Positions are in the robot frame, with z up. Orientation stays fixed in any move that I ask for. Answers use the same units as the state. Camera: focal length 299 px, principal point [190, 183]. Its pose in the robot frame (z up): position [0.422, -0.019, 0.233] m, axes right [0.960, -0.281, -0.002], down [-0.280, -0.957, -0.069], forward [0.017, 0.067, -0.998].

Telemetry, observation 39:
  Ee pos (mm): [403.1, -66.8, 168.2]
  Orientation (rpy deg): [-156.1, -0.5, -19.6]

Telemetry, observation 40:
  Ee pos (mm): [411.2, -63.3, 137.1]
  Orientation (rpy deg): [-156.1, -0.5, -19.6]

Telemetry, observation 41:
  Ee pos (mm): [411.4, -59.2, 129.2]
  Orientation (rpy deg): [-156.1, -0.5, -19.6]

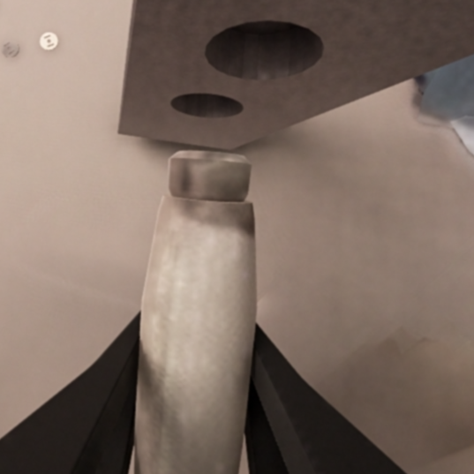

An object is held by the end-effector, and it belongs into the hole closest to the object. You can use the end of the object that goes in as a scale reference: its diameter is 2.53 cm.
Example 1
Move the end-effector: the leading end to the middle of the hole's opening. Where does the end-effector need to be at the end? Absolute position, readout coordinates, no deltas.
[430.5, -39.3, 135.8]
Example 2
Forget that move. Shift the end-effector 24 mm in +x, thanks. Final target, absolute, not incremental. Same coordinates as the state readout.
[435.4, -59.2, 129.2]
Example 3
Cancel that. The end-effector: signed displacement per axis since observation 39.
[8.3, 7.6, -39.0]
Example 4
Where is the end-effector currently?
[411.4, -59.2, 129.2]
